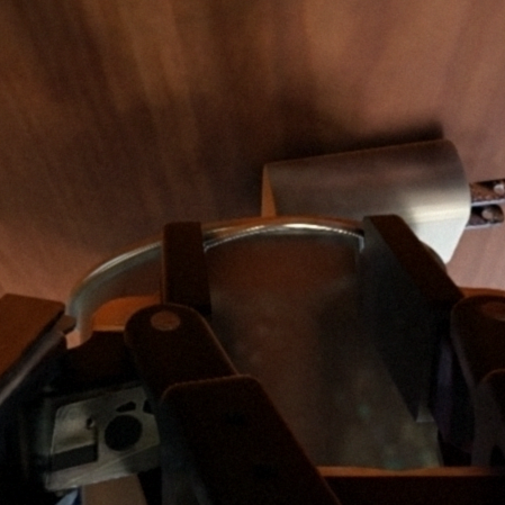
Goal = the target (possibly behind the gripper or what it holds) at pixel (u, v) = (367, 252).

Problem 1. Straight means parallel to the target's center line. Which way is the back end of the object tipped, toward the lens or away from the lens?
Away from the lens
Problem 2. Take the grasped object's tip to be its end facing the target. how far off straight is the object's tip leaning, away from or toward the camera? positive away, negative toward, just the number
-3°
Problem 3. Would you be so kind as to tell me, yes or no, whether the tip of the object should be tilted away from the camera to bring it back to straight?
Yes
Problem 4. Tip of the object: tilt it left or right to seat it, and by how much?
Left by 4°
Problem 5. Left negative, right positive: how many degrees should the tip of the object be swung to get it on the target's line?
-4°
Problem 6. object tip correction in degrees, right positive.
-4
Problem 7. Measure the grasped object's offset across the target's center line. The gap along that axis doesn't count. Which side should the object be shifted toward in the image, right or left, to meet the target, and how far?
Right, 32 mm
